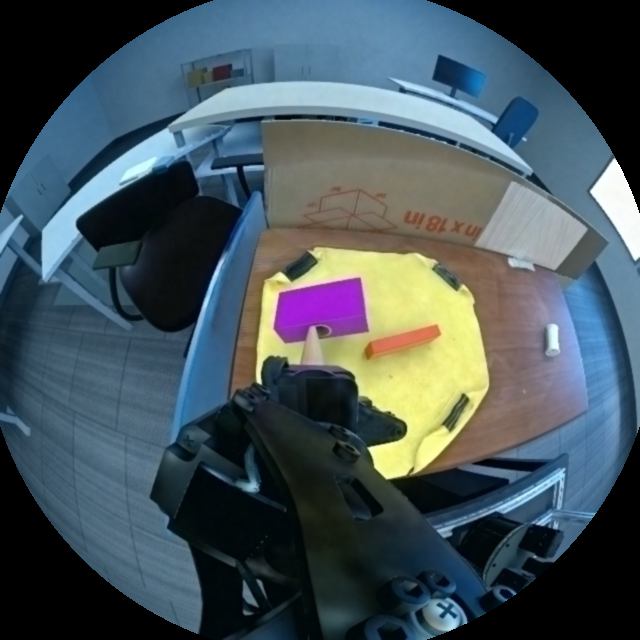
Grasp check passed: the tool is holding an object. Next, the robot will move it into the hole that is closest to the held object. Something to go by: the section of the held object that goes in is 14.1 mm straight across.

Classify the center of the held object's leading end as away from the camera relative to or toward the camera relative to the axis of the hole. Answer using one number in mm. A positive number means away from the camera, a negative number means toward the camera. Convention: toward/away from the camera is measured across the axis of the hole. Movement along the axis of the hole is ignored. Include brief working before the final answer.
Leading end at (312, 325), hole at (320, 331)
Gap along the axis ≈ 0.2 mm
Pushed straight in, it lands at (312, 325)
Its miss has a component of 5.5 px toward the camera
Scale that way ≈ 0.69 px/mm
Offset = 5.5 / 0.69 = 8.0 mm
Answer: -8.0
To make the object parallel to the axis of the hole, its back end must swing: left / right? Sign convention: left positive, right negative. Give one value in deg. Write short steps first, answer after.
Leading end at (312, 325)
20 mm back along its center line: (311, 350)
If it were straight, that would be at (311, 347)
The difference has a component of 0.0 px left
At about 1.31 px/mm, that's 0.0 / 1.31 = 0.0 mm
Its back end leans asin(0.0 / 20) = 0° that way
Answer: 0
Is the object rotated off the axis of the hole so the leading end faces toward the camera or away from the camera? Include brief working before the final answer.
If it were straight, the object would be seen about 55° from end-on
It's seen about 73° from end-on
Its back end leans 73 - 55 = 18° away from the camera, so its leading end points toward the camera
Answer: toward
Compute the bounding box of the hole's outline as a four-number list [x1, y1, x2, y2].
[311, 326, 329, 335]
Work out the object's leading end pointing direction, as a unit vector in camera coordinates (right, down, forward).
[0.02, -0.95, 0.32]
